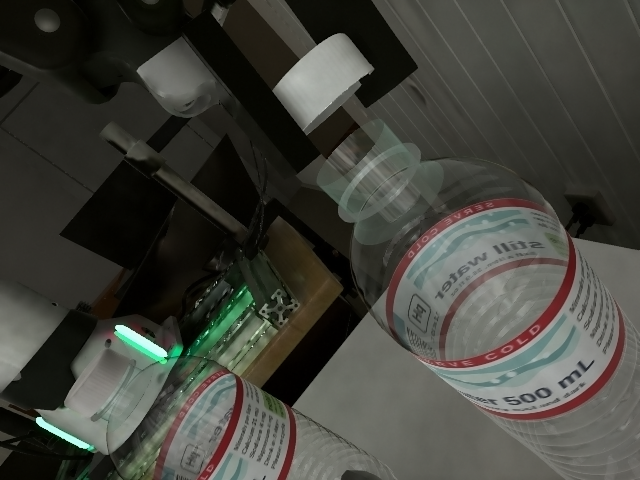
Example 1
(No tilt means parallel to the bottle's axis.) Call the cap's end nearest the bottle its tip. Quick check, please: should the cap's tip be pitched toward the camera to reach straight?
No

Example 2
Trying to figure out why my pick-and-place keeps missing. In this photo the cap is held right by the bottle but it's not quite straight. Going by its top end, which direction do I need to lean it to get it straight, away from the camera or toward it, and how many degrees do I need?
Toward the camera, 15.1°

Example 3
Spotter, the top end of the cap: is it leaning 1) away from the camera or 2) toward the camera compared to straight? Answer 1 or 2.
1

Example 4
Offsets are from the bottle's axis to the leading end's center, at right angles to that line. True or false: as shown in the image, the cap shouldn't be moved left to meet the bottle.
False
